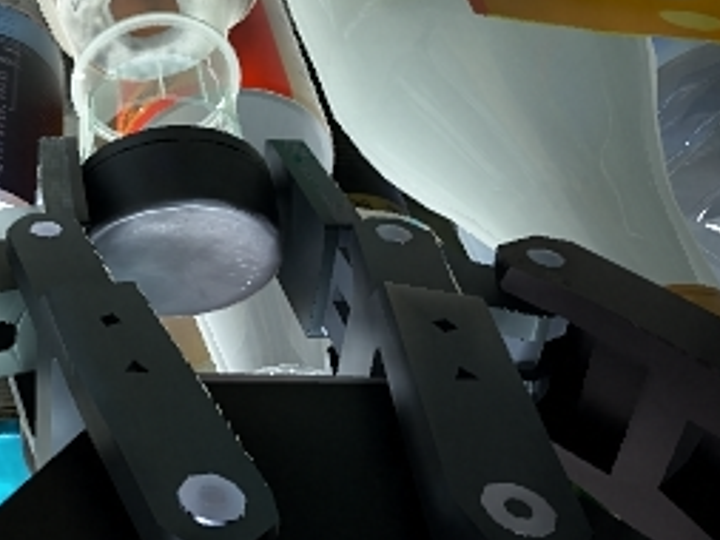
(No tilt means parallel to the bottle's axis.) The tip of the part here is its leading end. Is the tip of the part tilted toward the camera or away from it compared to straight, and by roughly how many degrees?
Toward the camera, 8°
